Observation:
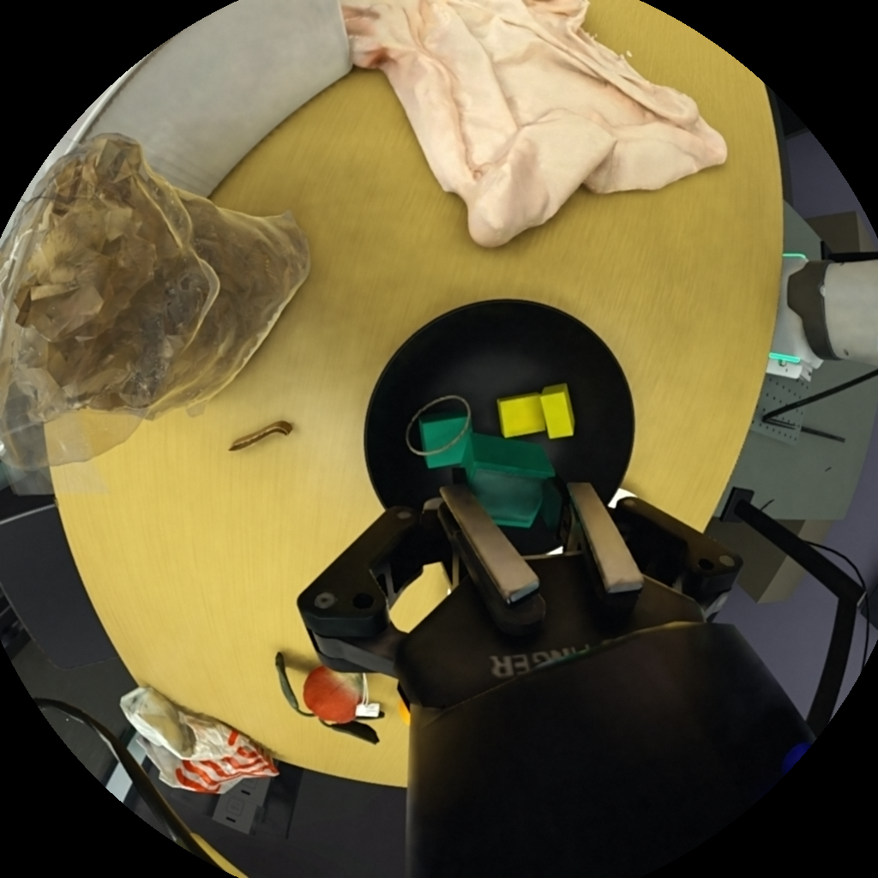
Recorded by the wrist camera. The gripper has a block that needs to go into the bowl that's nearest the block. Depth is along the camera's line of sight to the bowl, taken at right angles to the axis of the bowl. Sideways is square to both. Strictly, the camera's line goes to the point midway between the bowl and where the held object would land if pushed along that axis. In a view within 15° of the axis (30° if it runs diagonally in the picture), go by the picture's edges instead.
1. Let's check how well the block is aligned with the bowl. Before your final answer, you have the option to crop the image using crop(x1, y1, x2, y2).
crop(230, 230, 710, 710)
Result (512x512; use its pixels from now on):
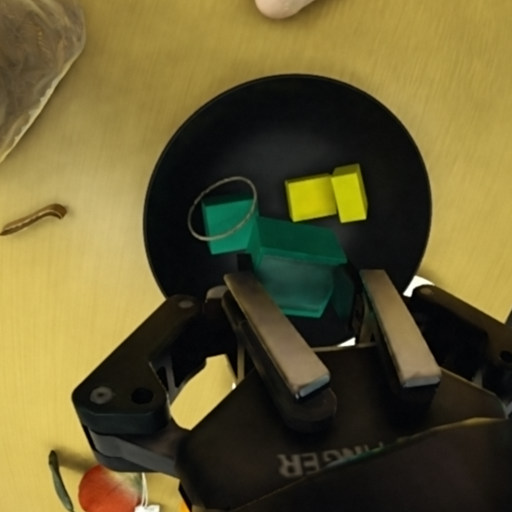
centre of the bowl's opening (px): (299, 233)
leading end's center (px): (285, 252)
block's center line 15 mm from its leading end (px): (289, 270)
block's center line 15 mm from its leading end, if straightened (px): (290, 263)
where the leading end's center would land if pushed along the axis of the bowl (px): (280, 243)
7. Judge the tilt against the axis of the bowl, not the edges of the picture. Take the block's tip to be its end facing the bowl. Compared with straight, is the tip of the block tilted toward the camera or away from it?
The tip is tilted 12° toward the camera.
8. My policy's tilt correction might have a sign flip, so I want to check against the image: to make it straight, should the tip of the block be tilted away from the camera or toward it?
The tip should be tilted away from the camera.
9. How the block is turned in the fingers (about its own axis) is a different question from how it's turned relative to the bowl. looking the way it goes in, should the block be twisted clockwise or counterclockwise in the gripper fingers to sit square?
counterclockwise
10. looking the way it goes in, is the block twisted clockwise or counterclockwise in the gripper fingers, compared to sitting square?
clockwise
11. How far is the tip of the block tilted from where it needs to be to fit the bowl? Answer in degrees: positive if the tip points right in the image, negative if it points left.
+8°
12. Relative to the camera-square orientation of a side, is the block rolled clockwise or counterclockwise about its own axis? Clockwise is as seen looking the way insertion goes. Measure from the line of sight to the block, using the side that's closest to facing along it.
clockwise
